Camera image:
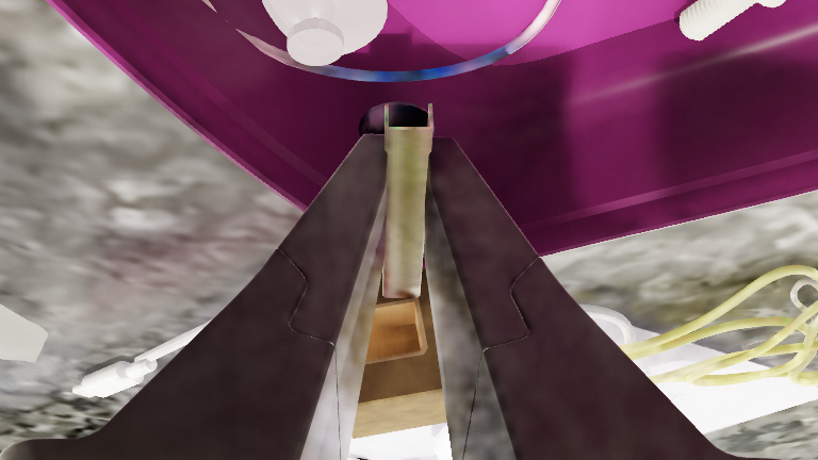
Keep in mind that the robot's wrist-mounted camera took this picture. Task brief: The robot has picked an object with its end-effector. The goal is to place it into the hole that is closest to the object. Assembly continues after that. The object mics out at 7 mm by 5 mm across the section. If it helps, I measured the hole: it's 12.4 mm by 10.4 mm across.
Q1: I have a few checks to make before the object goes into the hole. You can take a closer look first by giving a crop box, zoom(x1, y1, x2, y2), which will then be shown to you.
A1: zoom(290, 170, 500, 380)
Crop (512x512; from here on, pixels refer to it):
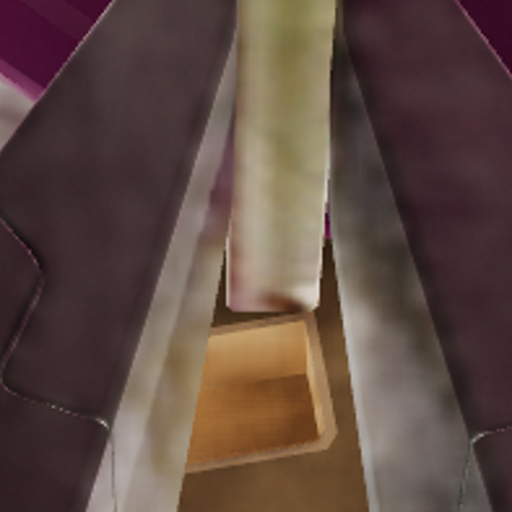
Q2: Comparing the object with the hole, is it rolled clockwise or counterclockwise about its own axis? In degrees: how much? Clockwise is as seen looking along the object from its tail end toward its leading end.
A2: clockwise, 9°
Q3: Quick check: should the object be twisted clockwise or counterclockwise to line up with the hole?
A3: counterclockwise
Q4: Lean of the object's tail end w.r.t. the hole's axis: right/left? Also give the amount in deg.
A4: right, 4°
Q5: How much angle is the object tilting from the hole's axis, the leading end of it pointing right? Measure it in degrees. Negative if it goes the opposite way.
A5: -4
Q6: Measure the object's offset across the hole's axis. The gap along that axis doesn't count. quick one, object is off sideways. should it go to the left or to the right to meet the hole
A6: to the left
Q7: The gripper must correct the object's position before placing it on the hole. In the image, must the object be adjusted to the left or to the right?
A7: To the left
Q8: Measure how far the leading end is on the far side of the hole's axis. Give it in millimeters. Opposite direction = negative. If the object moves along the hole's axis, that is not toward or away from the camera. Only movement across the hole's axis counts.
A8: 5.6
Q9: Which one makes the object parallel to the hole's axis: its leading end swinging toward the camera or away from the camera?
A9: away
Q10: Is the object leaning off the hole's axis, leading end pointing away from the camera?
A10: no
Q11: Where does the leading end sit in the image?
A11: [272, 282]
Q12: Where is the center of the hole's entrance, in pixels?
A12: [238, 392]
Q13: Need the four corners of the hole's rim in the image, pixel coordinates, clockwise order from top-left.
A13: [151, 346], [304, 320], [327, 440], [170, 467]
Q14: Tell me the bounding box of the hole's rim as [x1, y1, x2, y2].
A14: [151, 320, 327, 467]
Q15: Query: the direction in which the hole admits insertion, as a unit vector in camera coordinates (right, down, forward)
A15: [0.03, 0.49, 0.87]
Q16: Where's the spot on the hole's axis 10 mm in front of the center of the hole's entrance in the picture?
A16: [232, 340]
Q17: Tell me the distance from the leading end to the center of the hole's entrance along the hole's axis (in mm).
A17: 7.6 mm
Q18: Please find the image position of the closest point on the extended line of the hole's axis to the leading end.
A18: [233, 353]
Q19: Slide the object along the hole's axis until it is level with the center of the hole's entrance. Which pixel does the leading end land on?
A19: [275, 324]
